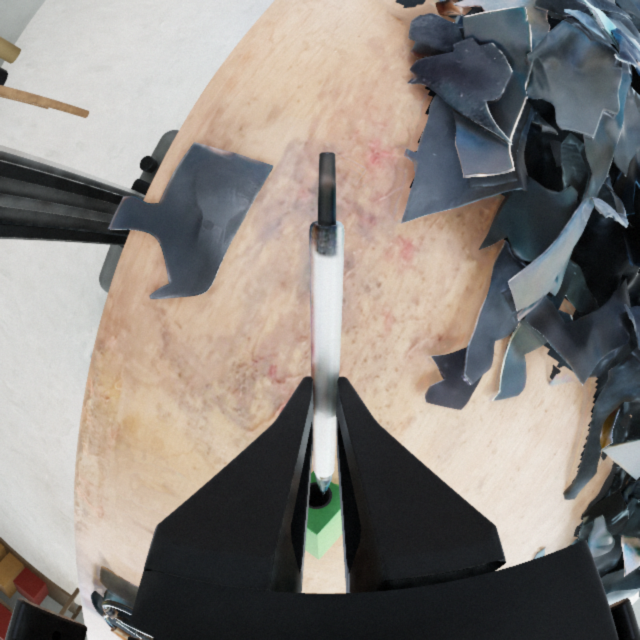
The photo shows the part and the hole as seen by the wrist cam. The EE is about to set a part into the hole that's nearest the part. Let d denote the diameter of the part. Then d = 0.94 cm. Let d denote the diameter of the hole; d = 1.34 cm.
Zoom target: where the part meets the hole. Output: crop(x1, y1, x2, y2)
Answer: crop(260, 440, 360, 540)
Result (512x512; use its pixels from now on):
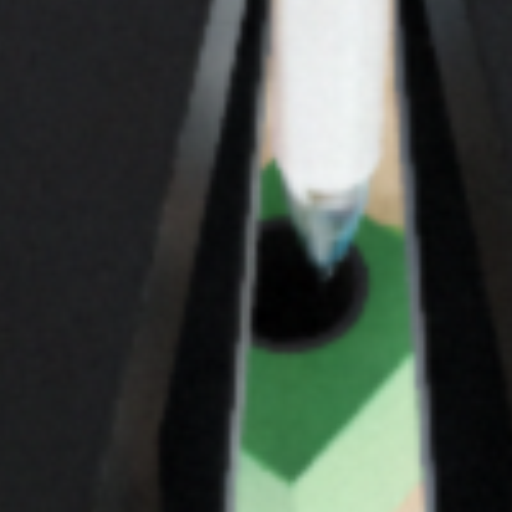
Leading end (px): (324, 280)
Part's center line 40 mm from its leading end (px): (328, 49)
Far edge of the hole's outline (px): (287, 226)
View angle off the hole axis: 26 degrees
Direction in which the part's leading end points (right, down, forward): [0.00, 0.86, 0.50]
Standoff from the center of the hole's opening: 1 mm
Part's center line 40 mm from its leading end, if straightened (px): (322, 68)
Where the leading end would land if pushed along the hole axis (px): (324, 284)

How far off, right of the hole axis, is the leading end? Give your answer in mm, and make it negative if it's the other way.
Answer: 4

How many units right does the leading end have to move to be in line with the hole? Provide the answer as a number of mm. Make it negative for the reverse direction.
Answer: -4

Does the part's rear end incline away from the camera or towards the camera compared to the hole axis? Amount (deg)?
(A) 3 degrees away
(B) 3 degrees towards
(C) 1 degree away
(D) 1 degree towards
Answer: A

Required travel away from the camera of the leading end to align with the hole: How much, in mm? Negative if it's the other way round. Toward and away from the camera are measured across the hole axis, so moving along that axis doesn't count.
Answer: 0
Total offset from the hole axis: 4 mm
